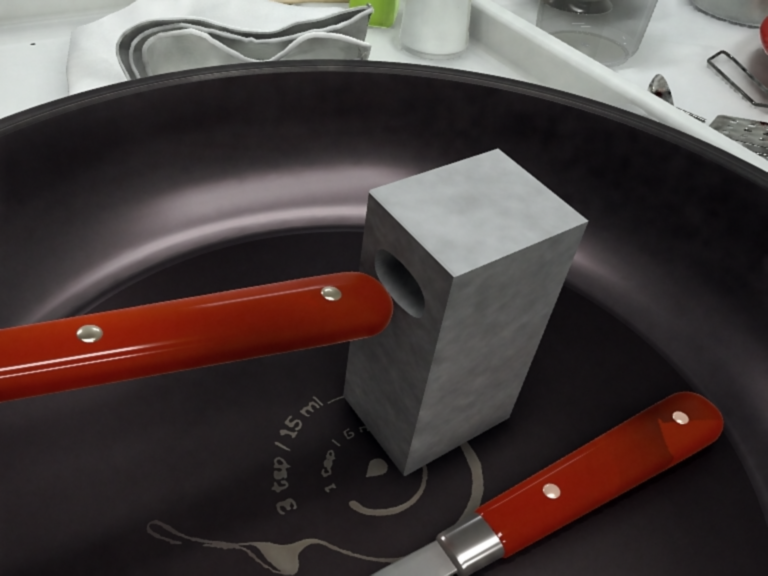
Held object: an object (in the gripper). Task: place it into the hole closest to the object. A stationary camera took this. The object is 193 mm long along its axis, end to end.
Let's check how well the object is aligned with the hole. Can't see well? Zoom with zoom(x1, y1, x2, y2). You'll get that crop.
zoom(120, 140, 500, 520)
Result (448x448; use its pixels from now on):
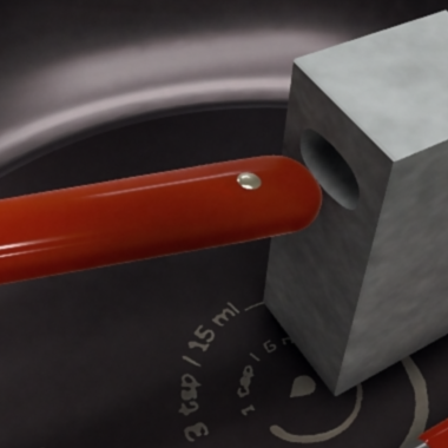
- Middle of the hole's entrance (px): (328, 168)
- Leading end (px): (315, 186)
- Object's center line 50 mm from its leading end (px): (66, 234)
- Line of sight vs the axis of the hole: 61°
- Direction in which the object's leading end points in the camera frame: [0.86, -0.16, 0.49]
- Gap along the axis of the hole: 2.6 mm
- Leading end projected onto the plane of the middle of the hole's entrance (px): (326, 182)
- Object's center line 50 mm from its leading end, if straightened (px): (79, 284)

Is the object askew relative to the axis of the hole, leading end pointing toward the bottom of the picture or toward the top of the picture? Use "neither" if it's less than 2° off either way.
Down

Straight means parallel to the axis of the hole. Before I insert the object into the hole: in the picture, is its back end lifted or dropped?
Lifted

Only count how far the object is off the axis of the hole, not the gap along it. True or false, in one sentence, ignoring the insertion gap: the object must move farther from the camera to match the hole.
False, it must not move farther from the camera.

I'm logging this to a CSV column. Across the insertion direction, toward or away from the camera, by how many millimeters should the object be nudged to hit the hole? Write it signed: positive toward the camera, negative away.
3.1
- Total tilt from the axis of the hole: 10°
